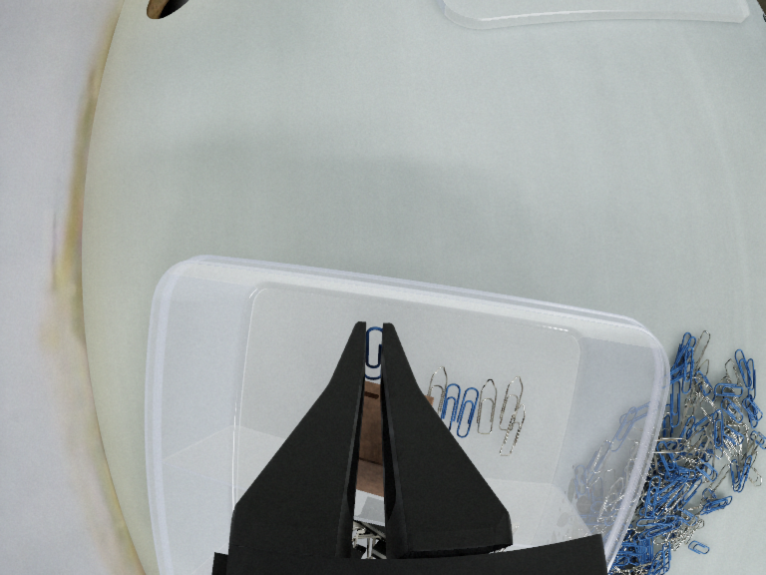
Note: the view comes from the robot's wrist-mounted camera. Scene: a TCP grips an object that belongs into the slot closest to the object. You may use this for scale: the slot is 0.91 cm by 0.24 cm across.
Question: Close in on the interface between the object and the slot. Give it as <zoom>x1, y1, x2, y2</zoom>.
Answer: <zoom>290, 330, 440, 480</zoom>
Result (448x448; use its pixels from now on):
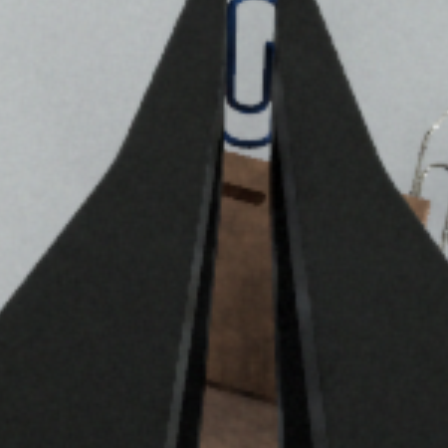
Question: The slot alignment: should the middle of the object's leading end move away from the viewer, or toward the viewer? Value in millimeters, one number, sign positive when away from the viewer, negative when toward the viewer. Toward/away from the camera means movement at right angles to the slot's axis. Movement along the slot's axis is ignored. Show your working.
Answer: Leading end at (246, 147), slot at (233, 191)
Gap along the axis ≈ 13.9 mm
Pushed straight in, it lands at (244, 214)
Its miss has a component of 22.2 px toward the viewer
Scale that way ≈ 5.75 px/mm
Offset = 22.2 / 5.75 = 3.9 mm
Answer: 3.9
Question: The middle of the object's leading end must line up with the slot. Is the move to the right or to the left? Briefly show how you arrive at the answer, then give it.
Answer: Leading end at (246, 147), slot at (233, 191)
Gap along the axis ≈ 13.9 mm
Pushed straight in, it lands at (244, 214)
Its miss has a component of 11.6 px to the right
Scale that way ≈ 7.41 px/mm
Offset = 11.6 / 7.41 = 1.6 mm
Answer: Left
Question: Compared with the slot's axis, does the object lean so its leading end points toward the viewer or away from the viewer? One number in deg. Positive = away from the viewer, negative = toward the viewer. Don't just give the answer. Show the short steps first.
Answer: If it were straight, the object would be seen about 41° from end-on
It's seen about 37° from end-on
Its back end leans 41 - 37 = 4° toward the viewer, so its leading end points away from the viewer
Answer: 4
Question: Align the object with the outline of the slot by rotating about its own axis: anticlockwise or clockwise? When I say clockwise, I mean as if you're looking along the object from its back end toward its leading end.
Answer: Clockwise
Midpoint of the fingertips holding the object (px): (251, 6)
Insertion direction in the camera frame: [-0.05, 0.82, 0.57]
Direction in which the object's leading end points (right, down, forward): [-0.04, 0.78, 0.63]
